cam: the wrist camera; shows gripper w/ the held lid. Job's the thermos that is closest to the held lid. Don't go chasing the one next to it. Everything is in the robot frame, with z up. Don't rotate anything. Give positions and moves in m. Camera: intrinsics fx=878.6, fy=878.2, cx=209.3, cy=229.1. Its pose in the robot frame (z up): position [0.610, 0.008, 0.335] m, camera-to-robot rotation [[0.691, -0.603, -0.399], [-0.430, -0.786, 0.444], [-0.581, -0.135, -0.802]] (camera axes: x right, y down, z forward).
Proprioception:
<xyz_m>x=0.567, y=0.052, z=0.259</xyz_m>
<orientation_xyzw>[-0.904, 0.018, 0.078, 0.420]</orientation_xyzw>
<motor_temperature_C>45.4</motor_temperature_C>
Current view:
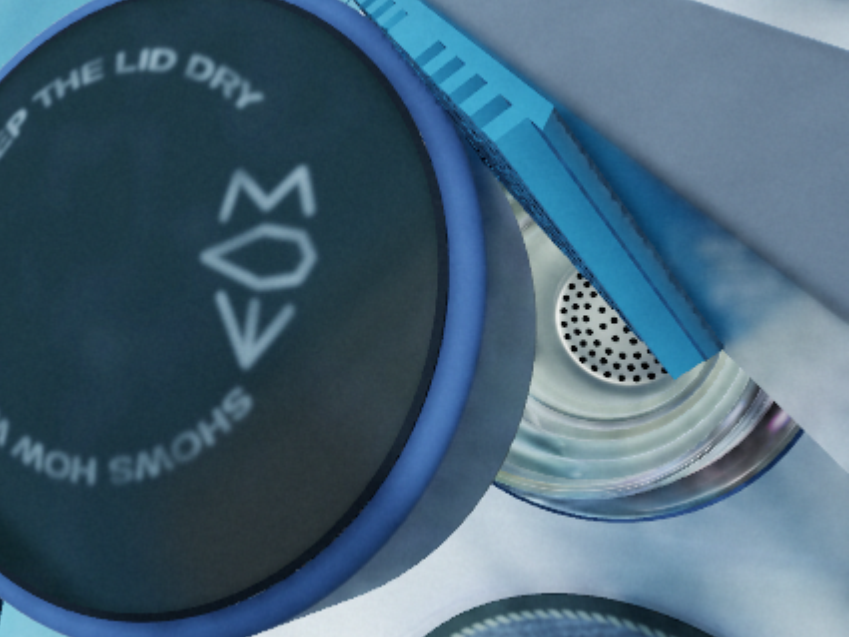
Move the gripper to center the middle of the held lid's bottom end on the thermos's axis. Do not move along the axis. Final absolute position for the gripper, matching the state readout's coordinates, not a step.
x=0.590, y=0.042, z=0.259
